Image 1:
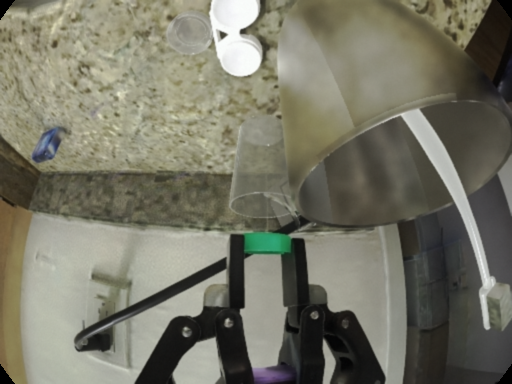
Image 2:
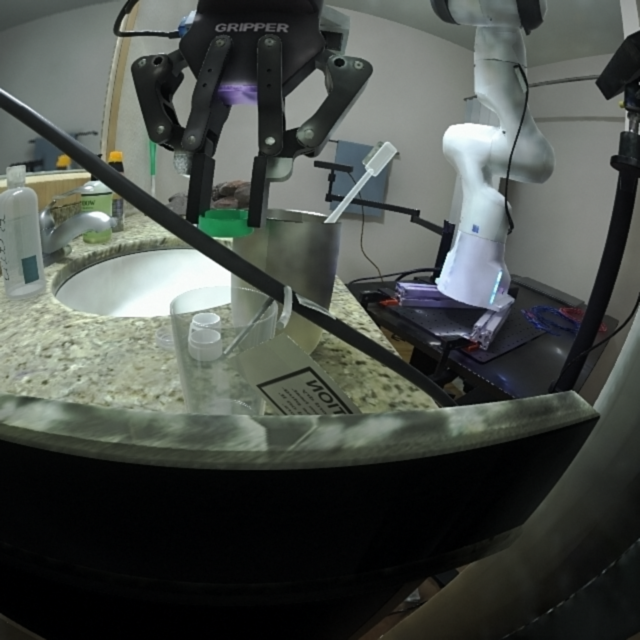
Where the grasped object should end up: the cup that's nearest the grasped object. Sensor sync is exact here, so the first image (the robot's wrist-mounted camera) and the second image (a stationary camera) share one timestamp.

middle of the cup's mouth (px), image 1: (264, 207)
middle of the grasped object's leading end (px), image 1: (264, 236)
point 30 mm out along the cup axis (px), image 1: (264, 246)
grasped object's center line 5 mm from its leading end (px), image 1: (264, 245)
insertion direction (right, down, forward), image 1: [0.01, -0.90, 0.43]
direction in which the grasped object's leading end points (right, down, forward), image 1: [0.04, -0.94, 0.35]
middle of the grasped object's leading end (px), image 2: (226, 231)
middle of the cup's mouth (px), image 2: (223, 303)
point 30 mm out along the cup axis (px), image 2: (226, 242)
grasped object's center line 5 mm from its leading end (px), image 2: (226, 222)
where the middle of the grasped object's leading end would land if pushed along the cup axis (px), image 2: (223, 283)
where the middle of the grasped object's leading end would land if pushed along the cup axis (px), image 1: (264, 189)
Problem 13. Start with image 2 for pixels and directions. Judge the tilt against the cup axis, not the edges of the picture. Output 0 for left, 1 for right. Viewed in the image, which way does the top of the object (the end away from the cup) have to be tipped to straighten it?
1
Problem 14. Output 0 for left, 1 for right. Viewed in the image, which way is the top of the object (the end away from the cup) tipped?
0
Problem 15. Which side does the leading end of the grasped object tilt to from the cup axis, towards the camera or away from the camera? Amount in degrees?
5° away
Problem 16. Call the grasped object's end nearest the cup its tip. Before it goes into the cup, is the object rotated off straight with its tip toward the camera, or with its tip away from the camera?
It's rotated with its tip away from the camera.
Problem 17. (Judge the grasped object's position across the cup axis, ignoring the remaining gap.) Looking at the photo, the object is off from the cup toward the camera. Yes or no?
No
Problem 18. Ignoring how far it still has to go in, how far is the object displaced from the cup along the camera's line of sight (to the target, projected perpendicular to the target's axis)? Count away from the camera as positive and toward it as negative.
+31.0 mm
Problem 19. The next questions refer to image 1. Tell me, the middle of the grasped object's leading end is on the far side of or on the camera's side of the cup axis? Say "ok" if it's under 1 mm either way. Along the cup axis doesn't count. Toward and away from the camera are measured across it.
camera's side
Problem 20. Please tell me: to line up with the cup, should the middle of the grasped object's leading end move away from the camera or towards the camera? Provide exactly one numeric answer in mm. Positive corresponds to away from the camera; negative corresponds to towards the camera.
31.0
